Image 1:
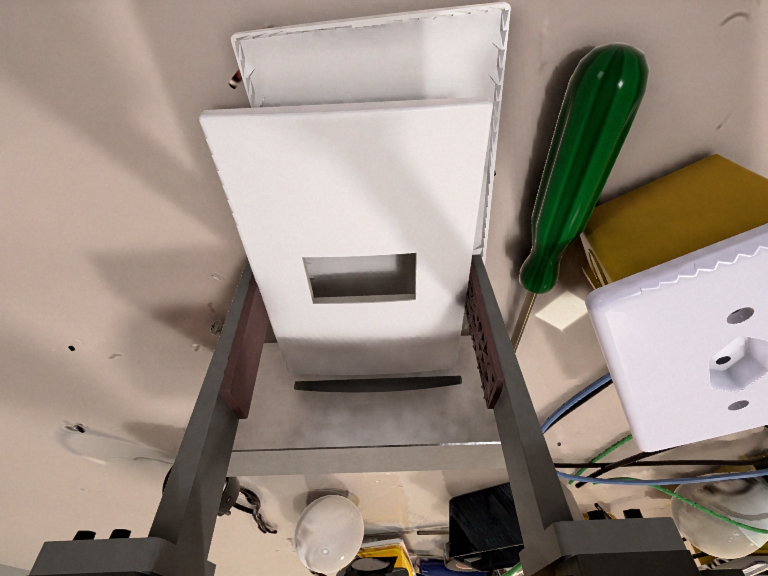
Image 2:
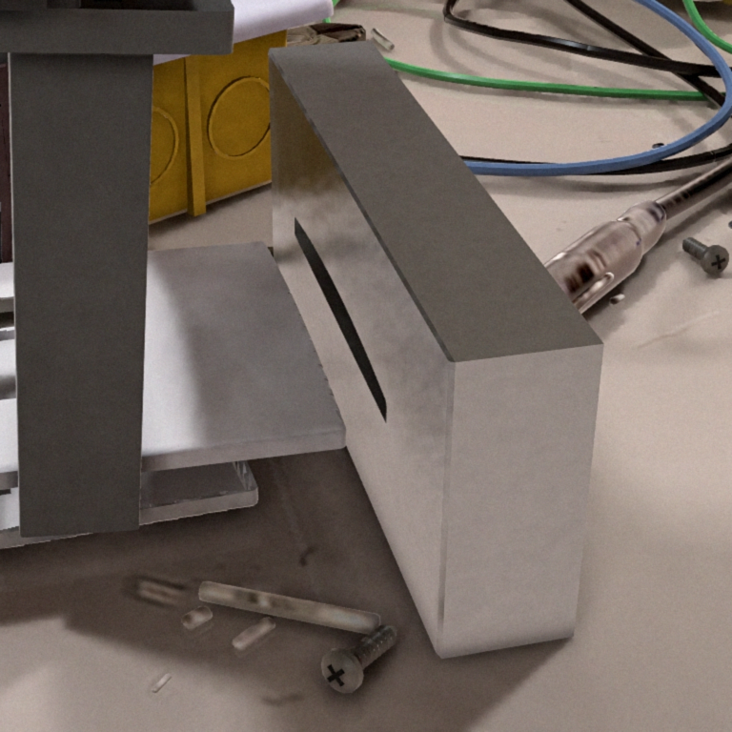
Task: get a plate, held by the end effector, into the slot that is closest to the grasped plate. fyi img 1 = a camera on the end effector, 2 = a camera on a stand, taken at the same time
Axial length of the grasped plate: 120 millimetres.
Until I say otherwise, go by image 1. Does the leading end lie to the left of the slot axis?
Yes
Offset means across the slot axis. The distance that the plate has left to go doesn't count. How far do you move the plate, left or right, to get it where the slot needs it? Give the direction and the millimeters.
2.0 mm right
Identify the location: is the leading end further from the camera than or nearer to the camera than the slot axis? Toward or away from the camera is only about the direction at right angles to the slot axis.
Further
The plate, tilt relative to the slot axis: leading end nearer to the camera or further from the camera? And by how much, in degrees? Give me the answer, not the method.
Further, 1 deg
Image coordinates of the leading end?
(372, 369)
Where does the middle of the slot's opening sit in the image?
(377, 385)
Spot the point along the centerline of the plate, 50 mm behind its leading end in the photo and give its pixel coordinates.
(364, 294)
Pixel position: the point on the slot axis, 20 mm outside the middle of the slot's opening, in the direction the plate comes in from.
(375, 359)
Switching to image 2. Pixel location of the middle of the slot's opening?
(335, 302)
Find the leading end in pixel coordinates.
(301, 327)
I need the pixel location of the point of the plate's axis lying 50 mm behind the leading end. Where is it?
(53, 352)
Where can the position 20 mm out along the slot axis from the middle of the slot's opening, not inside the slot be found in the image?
(239, 313)
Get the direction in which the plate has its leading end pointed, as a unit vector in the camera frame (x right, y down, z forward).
[0.97, -0.10, 0.22]
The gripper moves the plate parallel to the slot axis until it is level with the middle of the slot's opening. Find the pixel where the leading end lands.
(338, 323)
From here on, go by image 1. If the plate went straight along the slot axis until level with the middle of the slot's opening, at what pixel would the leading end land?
(373, 379)
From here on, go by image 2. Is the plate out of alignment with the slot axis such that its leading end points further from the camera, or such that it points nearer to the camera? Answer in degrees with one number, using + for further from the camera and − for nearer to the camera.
0
